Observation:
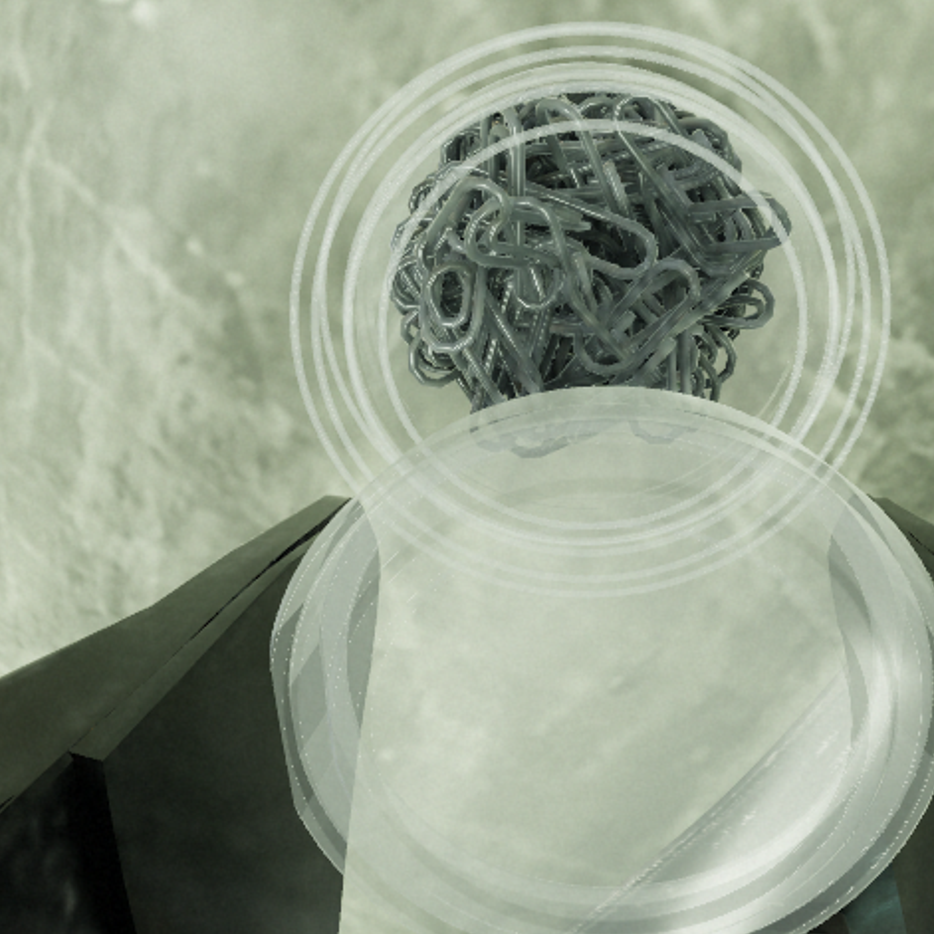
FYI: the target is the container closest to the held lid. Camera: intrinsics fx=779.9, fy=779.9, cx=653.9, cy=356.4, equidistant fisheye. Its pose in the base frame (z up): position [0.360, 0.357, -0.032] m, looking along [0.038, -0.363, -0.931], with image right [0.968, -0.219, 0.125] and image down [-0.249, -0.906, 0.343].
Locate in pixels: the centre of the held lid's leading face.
[611, 694]
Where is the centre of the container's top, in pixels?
[595, 345]
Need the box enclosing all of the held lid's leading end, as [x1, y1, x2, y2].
[308, 386, 910, 909]
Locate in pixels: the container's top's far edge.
[620, 560]
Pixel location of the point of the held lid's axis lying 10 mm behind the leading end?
[613, 752]
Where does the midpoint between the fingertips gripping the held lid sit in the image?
[605, 492]
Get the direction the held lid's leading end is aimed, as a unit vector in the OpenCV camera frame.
[-0.07, -0.09, 0.99]
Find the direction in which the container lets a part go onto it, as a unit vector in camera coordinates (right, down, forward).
[-0.12, -0.34, 0.93]
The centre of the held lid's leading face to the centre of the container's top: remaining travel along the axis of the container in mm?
16 mm
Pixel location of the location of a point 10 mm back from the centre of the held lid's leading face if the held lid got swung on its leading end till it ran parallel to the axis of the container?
[621, 774]
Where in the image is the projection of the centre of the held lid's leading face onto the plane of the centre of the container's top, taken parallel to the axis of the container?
[599, 595]
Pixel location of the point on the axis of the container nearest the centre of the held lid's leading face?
[607, 413]
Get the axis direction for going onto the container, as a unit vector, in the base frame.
[0.00, 0.00, -1.00]
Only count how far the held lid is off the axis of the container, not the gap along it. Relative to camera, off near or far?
Far
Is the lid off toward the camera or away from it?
away
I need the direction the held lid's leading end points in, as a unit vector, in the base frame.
[-0.01, -0.27, -0.96]
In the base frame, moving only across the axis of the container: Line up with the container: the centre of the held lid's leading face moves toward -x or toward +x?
+x
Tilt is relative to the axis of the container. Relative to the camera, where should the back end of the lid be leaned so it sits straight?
Away from the camera
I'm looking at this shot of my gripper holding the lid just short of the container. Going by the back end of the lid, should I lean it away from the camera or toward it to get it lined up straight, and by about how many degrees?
Away from the camera, 15.3°
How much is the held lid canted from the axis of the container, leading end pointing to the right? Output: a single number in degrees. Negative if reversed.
1.8
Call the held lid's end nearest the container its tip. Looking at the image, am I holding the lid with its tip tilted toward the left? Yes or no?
No
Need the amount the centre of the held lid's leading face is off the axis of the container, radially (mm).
29 mm
